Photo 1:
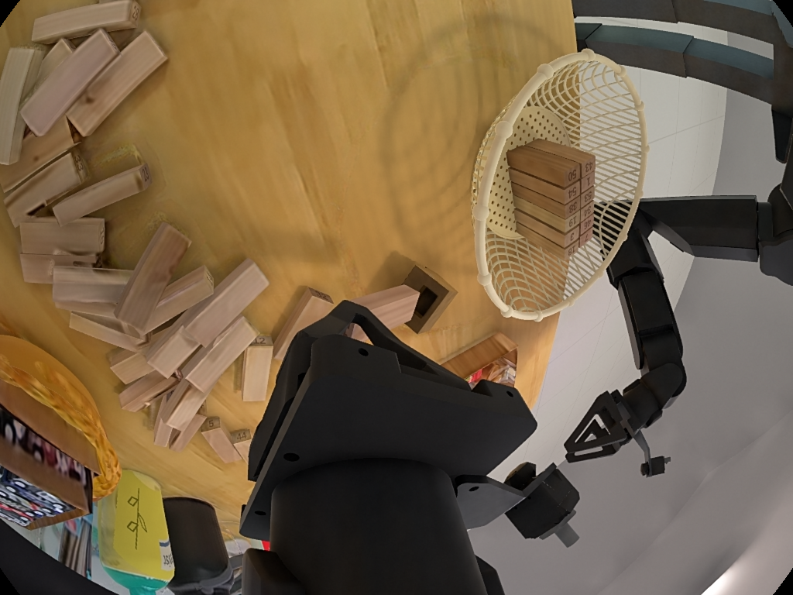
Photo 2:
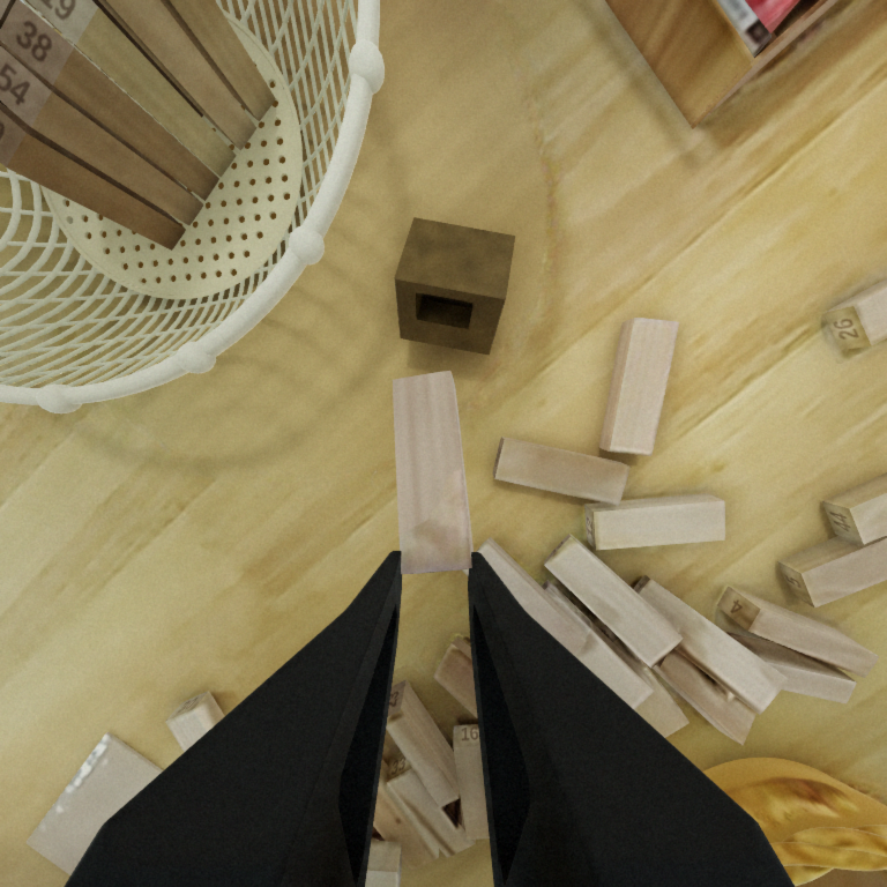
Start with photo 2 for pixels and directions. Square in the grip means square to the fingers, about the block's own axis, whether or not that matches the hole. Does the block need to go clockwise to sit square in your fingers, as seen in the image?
Yes
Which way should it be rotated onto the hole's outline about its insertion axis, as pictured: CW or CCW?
CW
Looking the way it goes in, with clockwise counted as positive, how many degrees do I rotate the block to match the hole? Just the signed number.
+12.3
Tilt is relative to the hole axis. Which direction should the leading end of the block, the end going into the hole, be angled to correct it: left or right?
right
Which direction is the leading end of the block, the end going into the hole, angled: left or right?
left
